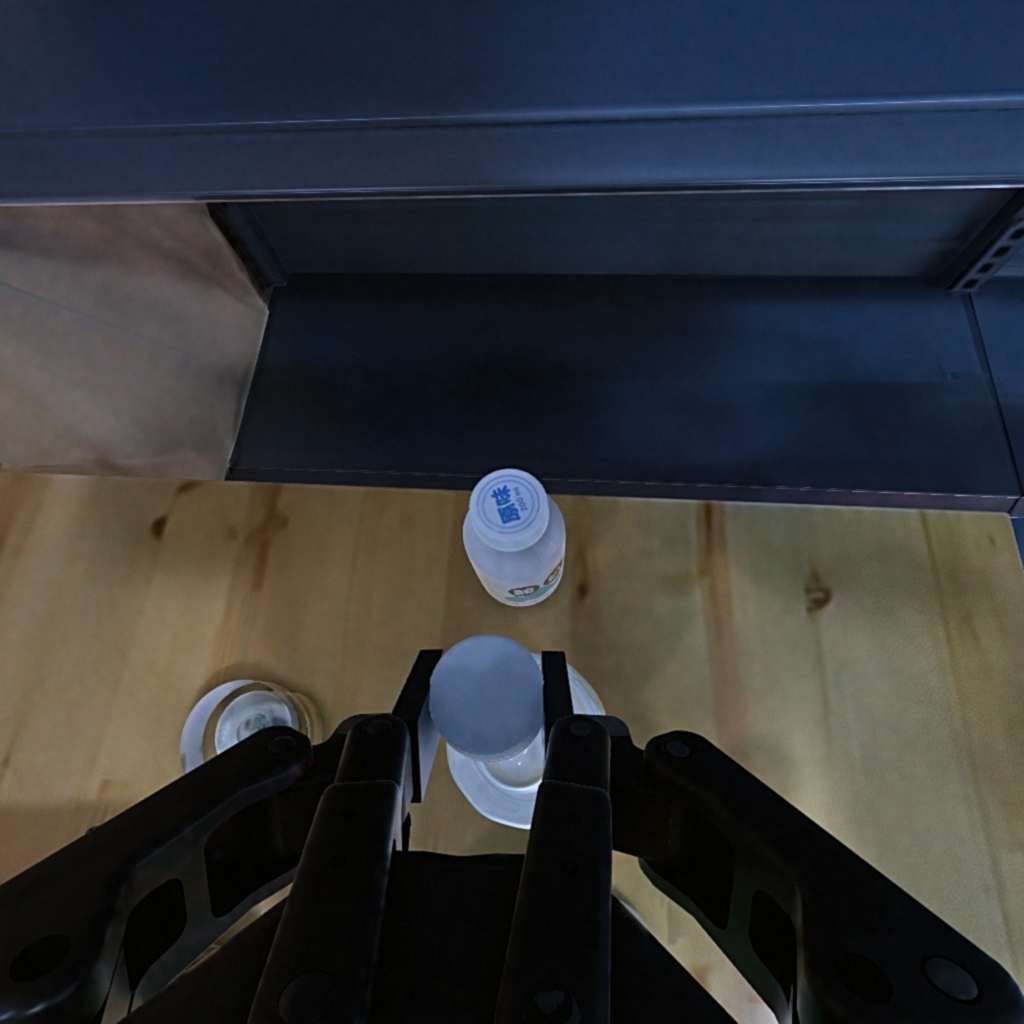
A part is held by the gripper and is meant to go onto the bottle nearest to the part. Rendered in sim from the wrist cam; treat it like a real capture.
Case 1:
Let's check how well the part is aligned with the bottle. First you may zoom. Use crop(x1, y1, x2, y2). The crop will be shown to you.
crop(370, 610, 630, 870)
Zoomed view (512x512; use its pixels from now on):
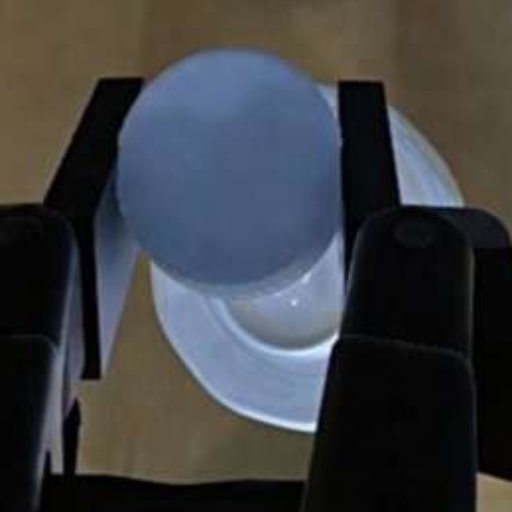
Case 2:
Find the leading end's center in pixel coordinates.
(238, 181)
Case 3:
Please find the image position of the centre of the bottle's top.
(288, 263)
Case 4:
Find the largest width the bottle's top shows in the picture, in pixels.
181
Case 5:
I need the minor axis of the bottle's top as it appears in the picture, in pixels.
165
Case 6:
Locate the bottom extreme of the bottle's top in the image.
(289, 356)
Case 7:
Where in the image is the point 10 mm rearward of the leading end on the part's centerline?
(231, 166)
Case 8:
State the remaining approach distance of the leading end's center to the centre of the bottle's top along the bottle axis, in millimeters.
Hard to tell from nearly end-on: roughly 7 to 25 mm. A look from the side would settle it.
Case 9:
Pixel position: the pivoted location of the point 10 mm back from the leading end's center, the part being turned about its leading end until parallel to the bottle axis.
(230, 179)
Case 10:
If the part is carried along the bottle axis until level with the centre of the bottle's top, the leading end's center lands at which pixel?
(250, 183)
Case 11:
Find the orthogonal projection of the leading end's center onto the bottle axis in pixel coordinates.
(280, 270)
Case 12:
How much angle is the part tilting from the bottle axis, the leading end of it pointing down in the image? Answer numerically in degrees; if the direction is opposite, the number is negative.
9
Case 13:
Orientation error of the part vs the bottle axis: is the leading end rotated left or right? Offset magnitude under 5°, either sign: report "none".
none
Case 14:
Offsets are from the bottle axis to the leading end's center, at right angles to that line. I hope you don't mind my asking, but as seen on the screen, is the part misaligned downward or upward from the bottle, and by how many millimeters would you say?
Upward, 11 mm
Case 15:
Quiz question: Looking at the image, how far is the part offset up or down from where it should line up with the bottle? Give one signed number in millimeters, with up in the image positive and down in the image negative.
+11 mm
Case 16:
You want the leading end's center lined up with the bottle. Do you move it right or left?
Right
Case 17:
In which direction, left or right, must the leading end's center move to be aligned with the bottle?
Right
